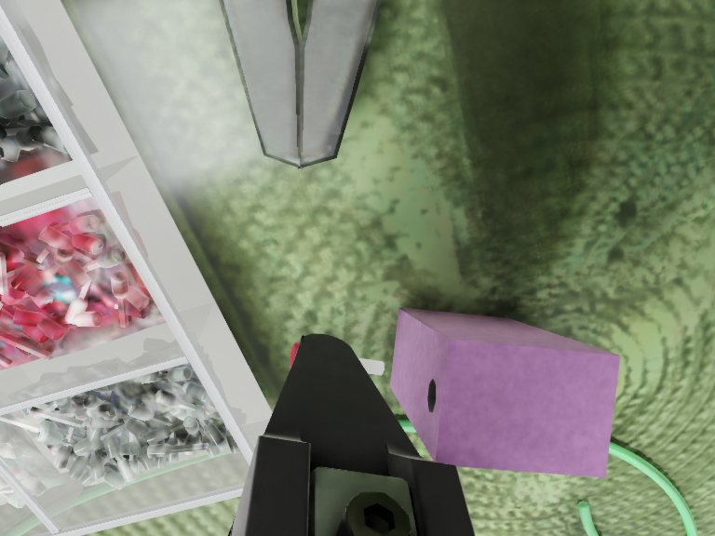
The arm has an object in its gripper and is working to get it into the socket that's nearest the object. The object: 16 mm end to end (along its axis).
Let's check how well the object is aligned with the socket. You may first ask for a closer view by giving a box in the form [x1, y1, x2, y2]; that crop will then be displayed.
[250, 300, 470, 520]
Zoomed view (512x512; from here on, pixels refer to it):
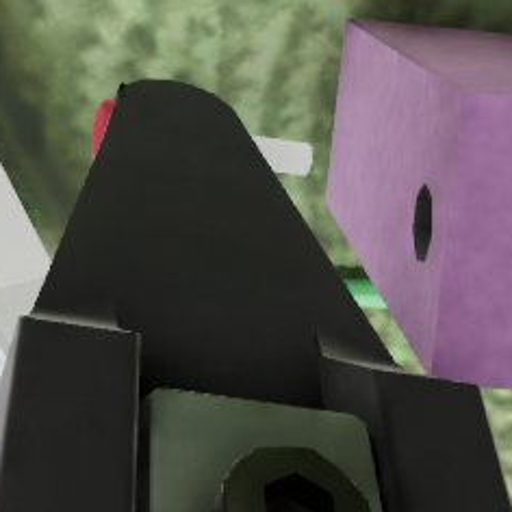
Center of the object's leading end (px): (308, 161)
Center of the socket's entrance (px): (422, 223)
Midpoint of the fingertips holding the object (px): (142, 102)
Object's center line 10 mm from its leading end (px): (174, 142)
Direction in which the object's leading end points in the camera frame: [0.94, 0.19, 0.28]
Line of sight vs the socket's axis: 76 deg
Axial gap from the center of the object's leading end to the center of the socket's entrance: 8.1 mm
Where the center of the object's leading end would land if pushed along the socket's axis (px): (418, 171)
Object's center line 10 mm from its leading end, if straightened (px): (169, 148)
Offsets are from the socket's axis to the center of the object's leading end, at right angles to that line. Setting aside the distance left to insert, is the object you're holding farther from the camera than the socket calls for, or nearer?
Farther
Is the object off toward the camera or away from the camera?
away from the camera
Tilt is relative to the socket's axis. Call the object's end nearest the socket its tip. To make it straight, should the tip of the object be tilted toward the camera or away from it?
The tip should be tilted 12° toward the camera.
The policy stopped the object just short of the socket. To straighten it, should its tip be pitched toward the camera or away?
Its tip should be pitched toward the camera.
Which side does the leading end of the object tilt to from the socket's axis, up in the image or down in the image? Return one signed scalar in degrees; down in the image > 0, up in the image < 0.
3
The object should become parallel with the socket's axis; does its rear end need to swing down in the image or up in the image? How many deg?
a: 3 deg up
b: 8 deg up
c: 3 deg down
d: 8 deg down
c
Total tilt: 12 deg
